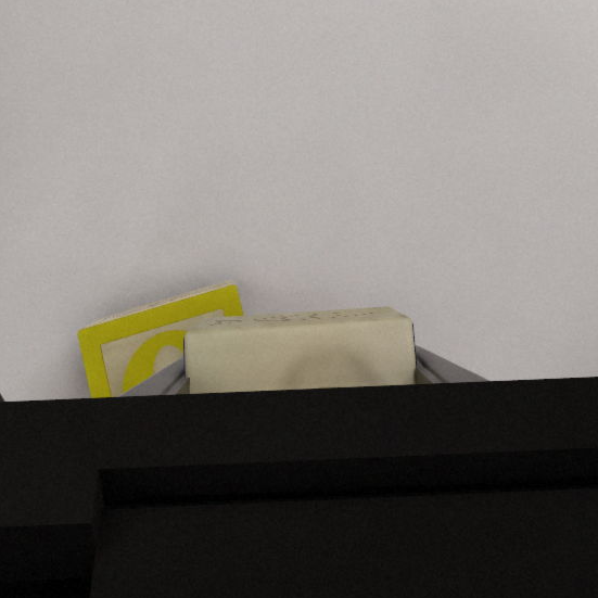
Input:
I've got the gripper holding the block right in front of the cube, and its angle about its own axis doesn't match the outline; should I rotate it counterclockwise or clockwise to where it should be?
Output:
Rotate it 12° counterclockwise.
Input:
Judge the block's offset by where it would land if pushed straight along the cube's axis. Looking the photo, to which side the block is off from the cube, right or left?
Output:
Right
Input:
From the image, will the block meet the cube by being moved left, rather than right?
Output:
Yes
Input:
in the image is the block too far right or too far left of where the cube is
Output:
too far right
